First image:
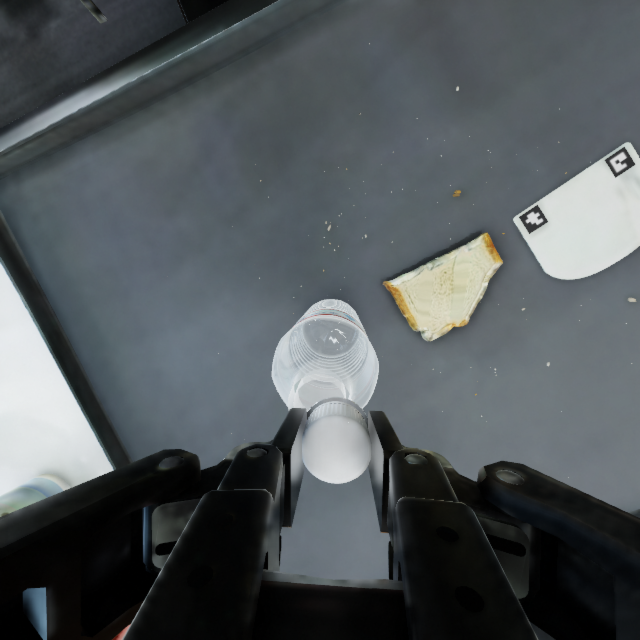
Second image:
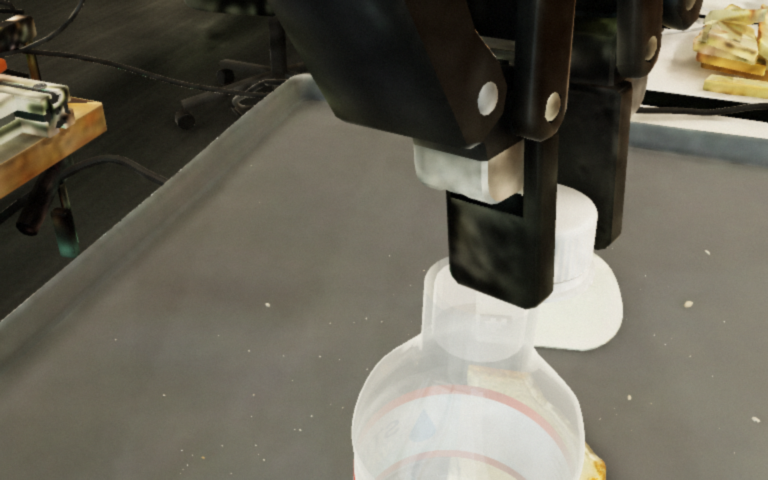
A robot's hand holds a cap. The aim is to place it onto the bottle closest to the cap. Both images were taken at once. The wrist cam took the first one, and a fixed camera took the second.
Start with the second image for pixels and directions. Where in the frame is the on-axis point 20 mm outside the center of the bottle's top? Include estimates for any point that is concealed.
[491, 210]
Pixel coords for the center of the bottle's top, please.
[483, 285]
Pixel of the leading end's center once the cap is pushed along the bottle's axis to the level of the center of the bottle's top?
[529, 286]
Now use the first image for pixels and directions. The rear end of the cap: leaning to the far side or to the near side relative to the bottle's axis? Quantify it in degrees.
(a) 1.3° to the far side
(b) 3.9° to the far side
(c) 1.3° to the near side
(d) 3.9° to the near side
d
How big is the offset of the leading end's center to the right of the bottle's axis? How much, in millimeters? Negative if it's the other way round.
7.5
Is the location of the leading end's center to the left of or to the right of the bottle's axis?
right
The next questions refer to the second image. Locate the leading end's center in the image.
[532, 269]
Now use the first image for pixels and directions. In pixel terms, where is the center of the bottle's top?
[319, 404]
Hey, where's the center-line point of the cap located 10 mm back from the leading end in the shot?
[335, 441]
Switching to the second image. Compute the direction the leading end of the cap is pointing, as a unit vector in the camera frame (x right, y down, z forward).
[0.03, 0.86, 0.51]
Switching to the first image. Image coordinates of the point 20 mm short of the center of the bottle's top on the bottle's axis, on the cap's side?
[315, 429]
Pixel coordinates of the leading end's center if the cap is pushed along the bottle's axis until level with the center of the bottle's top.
[336, 423]
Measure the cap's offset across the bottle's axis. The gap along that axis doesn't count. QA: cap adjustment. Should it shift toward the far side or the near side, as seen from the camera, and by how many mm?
Near side, 7.6 mm
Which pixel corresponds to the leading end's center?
[336, 429]
